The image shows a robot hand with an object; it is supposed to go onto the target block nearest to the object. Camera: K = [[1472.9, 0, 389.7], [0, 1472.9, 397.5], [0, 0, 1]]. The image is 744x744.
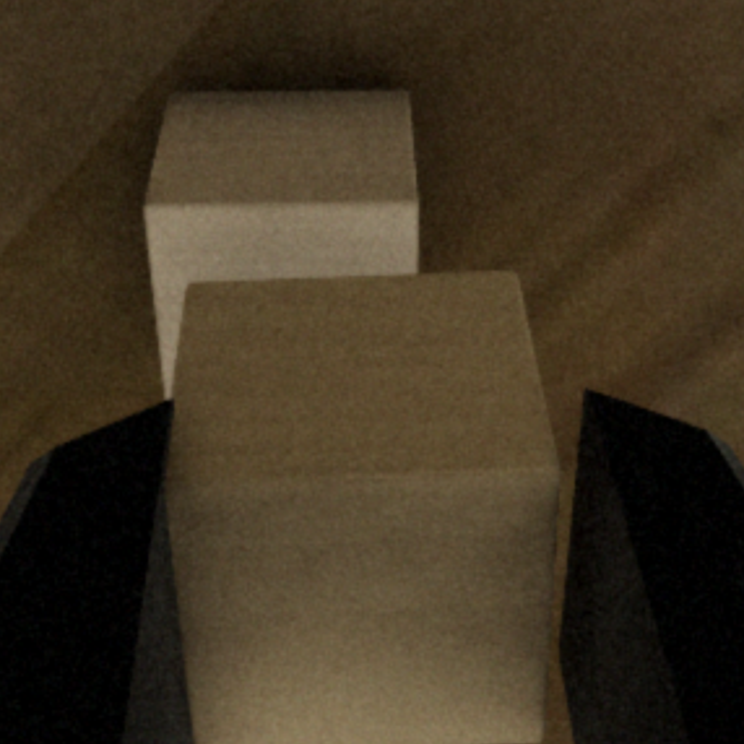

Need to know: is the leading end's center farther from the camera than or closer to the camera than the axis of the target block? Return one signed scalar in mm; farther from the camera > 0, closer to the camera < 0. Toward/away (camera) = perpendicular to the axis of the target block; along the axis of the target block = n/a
-7.9
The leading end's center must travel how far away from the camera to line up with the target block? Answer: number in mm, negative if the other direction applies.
7.9
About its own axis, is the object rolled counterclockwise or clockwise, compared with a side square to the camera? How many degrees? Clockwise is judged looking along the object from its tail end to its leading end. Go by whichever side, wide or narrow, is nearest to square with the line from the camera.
0°
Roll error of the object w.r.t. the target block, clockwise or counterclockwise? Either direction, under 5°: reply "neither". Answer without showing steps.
neither
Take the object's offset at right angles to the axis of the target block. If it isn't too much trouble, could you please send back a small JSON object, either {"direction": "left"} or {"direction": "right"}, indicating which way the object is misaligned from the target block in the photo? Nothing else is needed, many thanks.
{"direction": "right"}
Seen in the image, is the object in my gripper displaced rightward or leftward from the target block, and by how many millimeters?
Rightward, 7.1 mm
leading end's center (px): (356, 407)
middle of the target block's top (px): (286, 320)
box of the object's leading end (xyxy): [184, 266, 517, 533]
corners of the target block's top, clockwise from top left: (140, 205), (419, 202), (416, 423), (165, 427)
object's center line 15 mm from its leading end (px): (361, 515)
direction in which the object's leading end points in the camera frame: [-0.04, -0.58, 0.82]
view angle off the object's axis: 36°
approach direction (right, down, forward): [-0.02, -0.59, 0.81]
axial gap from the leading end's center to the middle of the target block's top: 26.0 mm
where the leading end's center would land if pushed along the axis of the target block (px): (355, 258)
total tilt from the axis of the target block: 1°
